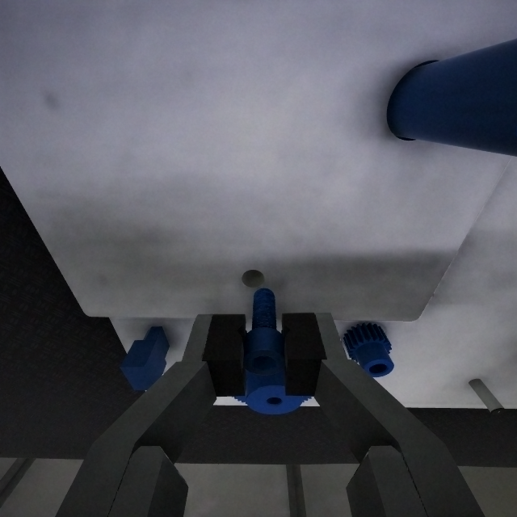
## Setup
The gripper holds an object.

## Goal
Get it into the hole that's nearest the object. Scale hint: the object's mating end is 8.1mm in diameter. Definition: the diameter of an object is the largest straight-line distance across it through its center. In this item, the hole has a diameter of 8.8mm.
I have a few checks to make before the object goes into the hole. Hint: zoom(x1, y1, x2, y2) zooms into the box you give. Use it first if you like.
zoom(220, 250, 350, 380)
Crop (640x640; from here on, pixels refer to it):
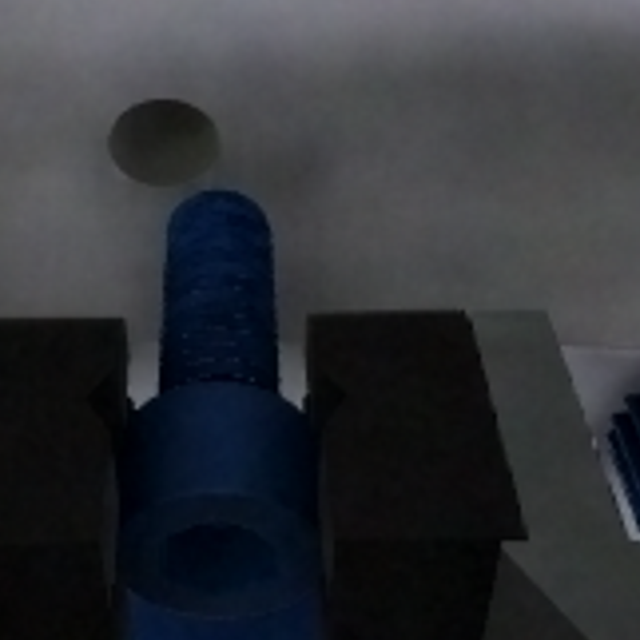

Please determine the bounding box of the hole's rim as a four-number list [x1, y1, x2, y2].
[109, 101, 218, 187]

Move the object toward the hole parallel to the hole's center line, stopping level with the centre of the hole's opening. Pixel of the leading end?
(217,178)

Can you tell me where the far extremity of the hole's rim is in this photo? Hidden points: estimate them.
(164,187)

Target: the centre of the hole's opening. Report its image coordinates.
(164,145)

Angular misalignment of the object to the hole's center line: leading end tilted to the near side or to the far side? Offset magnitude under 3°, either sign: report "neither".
neither

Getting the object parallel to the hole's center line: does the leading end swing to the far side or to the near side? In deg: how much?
1° to the far side

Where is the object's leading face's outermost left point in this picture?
(166,228)

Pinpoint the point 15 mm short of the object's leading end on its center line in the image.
(219,383)

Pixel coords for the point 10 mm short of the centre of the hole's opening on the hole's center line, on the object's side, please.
(160,229)

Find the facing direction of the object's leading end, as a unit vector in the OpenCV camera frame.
[0.02, -0.55, 0.83]

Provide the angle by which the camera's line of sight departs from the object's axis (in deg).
43

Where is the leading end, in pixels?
(219,229)

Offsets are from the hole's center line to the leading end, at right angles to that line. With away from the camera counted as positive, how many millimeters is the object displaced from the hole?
3.4 mm

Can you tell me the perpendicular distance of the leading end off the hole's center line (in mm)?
5.6
